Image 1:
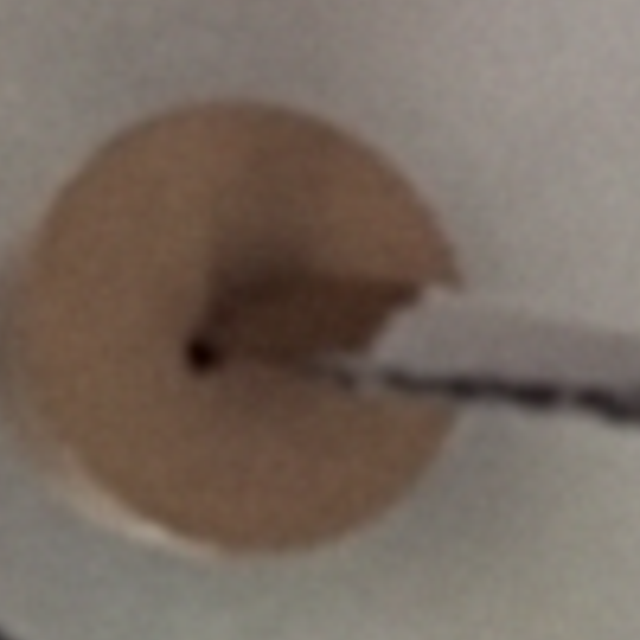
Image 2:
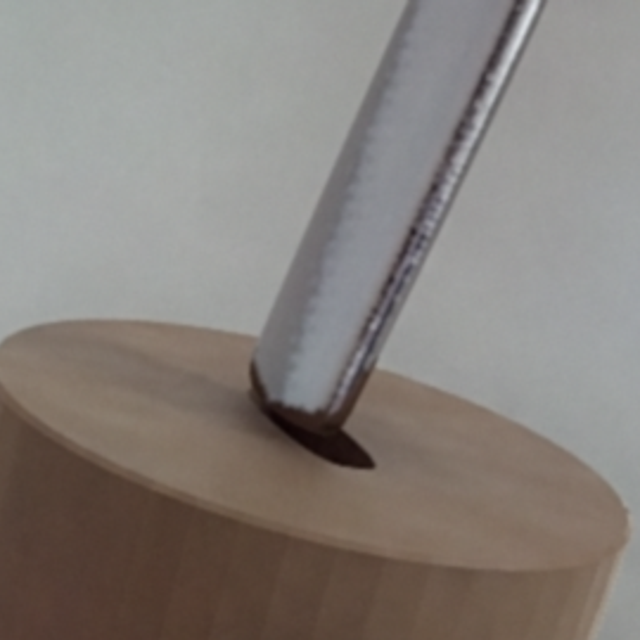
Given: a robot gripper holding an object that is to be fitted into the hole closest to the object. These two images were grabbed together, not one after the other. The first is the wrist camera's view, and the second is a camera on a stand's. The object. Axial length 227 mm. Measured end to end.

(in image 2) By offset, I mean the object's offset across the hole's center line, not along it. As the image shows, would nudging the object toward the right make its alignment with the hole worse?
No
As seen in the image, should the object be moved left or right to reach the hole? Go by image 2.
Right
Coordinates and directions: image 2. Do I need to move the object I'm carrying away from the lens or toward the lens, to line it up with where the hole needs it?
I need to move it away from the lens.
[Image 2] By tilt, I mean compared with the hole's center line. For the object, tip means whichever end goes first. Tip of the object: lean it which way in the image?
Right
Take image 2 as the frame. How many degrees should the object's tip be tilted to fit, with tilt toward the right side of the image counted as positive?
9°
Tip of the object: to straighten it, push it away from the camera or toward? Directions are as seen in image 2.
Away
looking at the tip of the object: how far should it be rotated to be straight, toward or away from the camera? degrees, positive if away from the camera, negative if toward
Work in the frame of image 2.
+5°
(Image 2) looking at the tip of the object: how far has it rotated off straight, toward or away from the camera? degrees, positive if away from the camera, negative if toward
-5°
